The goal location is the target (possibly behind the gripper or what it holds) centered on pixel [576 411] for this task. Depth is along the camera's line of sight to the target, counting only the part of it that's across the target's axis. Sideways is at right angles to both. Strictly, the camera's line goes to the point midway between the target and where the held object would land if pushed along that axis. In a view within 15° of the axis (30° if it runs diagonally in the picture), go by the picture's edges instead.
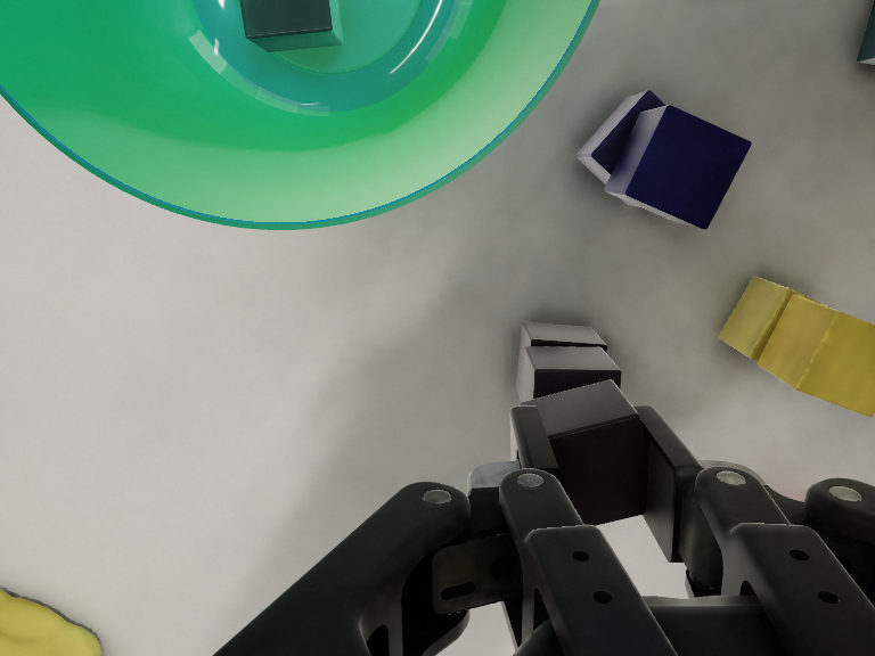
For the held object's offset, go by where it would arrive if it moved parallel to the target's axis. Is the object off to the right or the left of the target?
It's off to the left.
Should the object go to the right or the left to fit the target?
It should go to the right.
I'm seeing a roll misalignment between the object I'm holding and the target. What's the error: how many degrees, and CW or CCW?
16° CCW
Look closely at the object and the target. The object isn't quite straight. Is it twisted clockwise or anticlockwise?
anticlockwise
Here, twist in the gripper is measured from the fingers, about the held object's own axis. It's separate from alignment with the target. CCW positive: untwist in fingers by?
-15°
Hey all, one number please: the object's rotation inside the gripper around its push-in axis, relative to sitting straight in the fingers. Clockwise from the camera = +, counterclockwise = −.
-15°
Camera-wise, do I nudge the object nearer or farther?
farther
